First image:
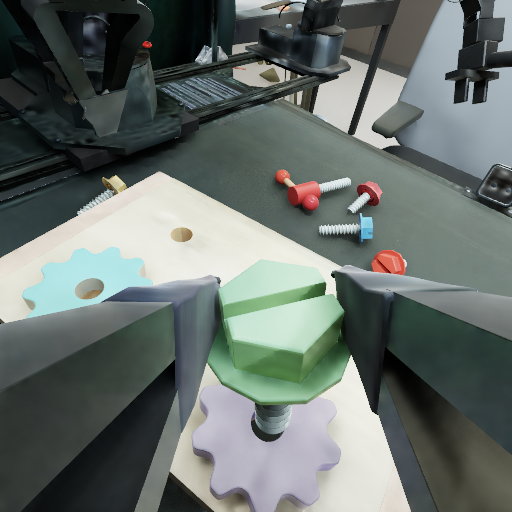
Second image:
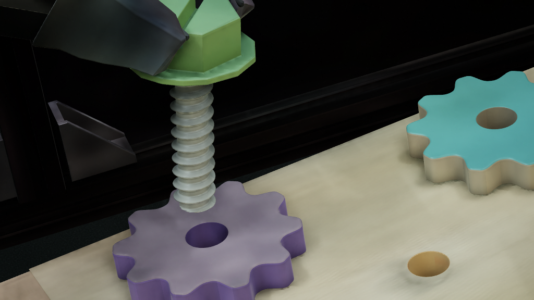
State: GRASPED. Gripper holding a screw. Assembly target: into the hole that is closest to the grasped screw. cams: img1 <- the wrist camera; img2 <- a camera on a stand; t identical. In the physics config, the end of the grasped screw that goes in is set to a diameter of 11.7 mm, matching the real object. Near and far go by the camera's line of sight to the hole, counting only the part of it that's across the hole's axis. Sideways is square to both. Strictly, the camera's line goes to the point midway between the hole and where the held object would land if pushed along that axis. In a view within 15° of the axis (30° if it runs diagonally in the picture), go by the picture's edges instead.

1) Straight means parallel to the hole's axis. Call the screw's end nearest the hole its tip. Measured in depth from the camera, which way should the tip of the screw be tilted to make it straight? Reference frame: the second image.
Away from the camera

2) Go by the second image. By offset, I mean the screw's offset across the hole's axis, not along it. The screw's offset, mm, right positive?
-1.0 mm

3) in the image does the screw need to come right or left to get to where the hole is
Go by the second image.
right

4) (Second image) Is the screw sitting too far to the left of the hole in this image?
Yes

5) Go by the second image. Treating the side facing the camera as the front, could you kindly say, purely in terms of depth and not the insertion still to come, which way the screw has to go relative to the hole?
Toward the front

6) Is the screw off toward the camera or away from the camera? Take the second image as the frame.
away from the camera

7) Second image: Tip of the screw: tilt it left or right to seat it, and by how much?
Right by 8°
